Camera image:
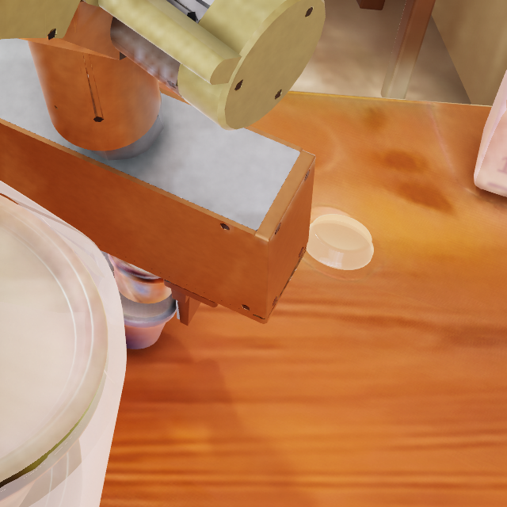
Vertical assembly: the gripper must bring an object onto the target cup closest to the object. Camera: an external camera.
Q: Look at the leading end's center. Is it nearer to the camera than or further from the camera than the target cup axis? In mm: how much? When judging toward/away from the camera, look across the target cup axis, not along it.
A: 4 mm further

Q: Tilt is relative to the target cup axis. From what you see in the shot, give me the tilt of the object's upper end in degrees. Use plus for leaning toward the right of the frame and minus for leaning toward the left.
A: -2°

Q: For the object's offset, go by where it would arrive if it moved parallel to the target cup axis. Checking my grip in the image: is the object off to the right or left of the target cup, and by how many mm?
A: Right, 2 mm

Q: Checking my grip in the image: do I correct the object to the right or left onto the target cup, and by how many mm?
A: Left, 2 mm

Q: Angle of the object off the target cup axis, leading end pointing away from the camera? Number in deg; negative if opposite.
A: 5

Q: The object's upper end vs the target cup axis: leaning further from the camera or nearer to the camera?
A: Nearer

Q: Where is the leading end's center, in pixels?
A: x=144, y=283

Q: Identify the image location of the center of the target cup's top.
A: x=138, y=293

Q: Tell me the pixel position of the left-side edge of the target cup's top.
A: x=98, y=284

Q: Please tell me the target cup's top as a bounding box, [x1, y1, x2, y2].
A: [98, 266, 178, 321]

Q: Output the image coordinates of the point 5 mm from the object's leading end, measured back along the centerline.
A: x=145, y=276

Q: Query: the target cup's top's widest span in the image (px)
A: 81

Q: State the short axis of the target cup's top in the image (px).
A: 53

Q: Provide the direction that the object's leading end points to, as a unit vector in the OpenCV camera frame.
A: [-0.17, 0.70, 0.69]

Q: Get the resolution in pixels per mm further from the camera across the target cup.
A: 1.3

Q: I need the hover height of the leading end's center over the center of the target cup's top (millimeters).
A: 4

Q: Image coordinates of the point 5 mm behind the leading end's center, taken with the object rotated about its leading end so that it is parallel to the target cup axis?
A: x=146, y=275

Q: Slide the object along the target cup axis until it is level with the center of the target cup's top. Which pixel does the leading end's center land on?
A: x=143, y=288

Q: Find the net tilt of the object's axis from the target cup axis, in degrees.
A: 6
